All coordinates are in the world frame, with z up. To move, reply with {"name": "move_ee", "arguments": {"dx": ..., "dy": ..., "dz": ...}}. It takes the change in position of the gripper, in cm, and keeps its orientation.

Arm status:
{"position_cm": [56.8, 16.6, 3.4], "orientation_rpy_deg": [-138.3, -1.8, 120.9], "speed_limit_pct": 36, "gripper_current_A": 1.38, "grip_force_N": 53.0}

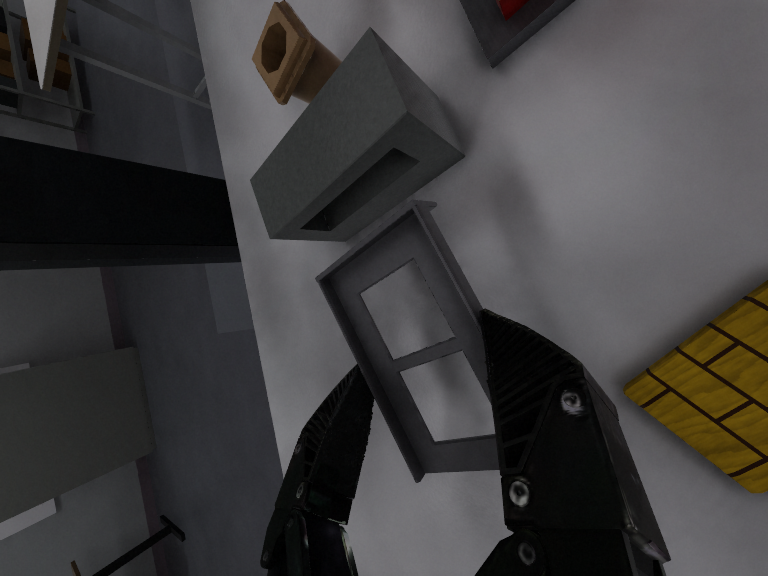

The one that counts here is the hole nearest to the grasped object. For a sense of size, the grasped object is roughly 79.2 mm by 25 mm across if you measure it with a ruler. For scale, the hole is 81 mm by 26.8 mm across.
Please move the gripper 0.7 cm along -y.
{"name": "move_ee", "arguments": {"dx": 0.0, "dy": -0.7, "dz": 0.0}}
